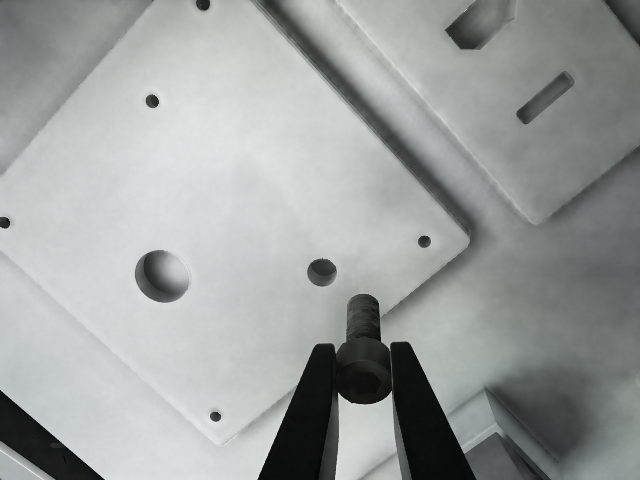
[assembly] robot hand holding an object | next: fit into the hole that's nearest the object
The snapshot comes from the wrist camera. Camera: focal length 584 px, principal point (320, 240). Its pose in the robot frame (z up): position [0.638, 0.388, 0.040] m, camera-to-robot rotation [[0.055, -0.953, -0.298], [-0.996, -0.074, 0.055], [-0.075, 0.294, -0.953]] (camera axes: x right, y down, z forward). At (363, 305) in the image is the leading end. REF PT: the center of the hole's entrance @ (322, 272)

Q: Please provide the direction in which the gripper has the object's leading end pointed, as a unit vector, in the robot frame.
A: [0.21, 0.03, -0.98]
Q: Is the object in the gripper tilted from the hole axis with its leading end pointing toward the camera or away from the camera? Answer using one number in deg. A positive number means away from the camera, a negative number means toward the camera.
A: -12
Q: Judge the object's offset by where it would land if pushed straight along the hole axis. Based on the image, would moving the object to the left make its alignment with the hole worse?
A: No
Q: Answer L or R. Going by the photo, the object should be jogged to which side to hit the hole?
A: L
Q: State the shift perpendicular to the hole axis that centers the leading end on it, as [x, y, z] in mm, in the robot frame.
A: [-2.3, 12.3, 0.0]
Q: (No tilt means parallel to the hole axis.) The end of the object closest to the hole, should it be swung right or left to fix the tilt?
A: It should be swung right.
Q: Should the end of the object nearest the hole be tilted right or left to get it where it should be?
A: right
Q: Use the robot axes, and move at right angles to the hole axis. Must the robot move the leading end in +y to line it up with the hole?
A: Yes
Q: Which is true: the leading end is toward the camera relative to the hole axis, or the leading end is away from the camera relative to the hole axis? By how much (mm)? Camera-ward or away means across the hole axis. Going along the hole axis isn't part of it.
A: 2.7 mm toward
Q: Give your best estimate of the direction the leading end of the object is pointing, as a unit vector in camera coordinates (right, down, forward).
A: [0.06, -0.49, 0.87]
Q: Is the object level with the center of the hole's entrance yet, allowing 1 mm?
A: No
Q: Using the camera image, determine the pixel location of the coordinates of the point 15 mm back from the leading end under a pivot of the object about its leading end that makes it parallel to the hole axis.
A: (362, 331)
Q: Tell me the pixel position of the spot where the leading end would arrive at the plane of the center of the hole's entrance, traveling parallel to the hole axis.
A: (363, 268)
